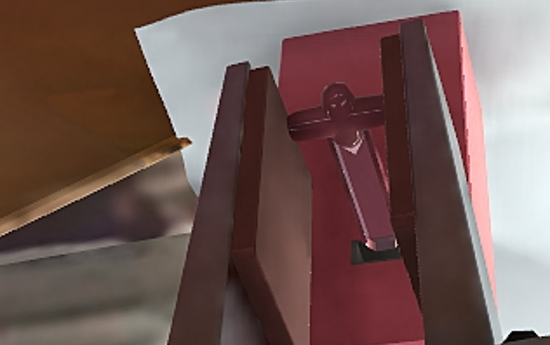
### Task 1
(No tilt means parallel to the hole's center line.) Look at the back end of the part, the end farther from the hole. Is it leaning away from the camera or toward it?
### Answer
Away
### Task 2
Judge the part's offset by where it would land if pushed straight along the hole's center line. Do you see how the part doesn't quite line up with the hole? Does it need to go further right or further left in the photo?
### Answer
It needs to go further left.
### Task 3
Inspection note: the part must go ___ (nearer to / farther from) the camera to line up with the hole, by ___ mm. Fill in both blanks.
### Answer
Farther from, 2 mm
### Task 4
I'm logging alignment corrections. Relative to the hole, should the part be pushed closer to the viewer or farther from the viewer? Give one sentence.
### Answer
It should be pushed farther from the viewer.
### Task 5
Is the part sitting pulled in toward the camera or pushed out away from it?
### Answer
Pulled in toward the camera, 2 mm.
